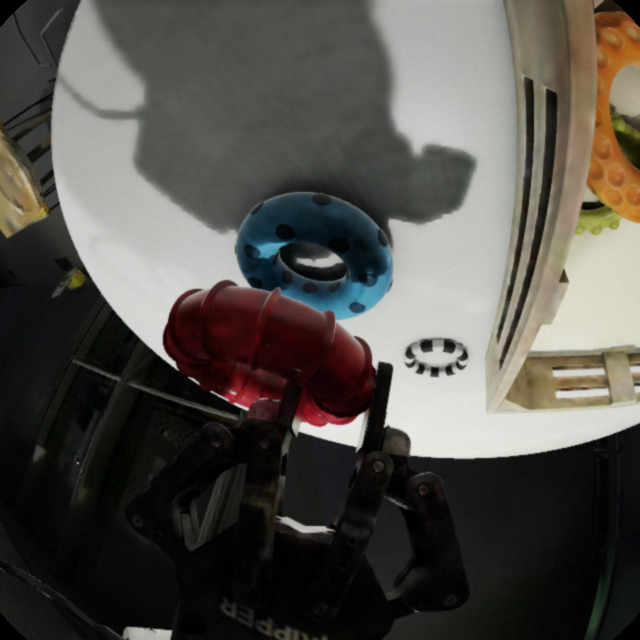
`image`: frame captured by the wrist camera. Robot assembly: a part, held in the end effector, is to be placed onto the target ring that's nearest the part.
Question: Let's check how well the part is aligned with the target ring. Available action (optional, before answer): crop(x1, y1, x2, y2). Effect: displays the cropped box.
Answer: crop(140, 170, 470, 500)
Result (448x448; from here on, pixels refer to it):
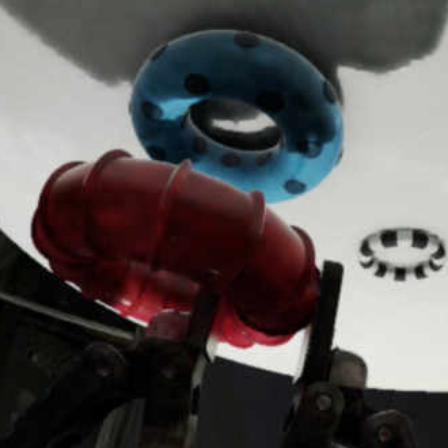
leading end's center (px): (185,230)
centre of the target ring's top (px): (225,152)
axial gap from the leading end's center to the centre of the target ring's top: 0.0455 m
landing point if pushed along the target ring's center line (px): (219,135)
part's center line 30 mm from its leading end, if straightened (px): (159,309)
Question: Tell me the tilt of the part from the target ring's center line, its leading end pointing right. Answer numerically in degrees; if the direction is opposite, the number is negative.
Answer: +1
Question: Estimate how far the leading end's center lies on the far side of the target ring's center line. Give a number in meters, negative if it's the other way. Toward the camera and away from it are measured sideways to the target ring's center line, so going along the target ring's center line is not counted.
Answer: -0.0092
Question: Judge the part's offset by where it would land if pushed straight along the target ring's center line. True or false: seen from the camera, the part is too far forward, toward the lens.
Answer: True
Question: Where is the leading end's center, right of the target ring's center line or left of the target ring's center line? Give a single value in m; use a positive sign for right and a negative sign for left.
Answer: -0.0049
